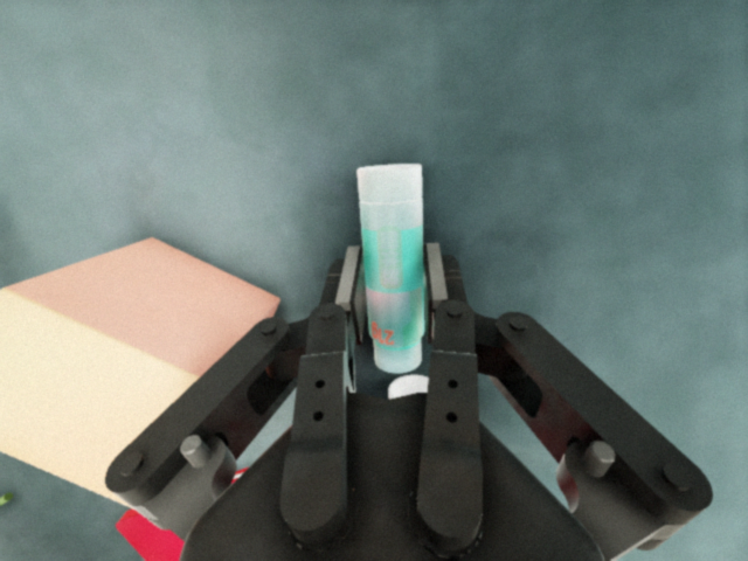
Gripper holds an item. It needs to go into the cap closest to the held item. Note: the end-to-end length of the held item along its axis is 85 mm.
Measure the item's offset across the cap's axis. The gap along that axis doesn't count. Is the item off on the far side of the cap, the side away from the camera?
No
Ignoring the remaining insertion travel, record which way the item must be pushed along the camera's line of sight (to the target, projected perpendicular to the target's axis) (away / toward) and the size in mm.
Away, 2.3 mm
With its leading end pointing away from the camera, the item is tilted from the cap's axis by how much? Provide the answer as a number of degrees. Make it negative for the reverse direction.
+1
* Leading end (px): (398, 360)
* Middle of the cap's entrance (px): (413, 389)
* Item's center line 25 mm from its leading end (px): (395, 310)
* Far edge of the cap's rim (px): (412, 376)
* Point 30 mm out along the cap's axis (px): (411, 332)
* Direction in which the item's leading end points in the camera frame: [0.06, 0.94, 0.35]
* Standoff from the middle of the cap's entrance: 17.5 mm
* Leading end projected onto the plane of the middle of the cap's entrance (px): (400, 392)
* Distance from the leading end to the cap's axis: 7.0 mm
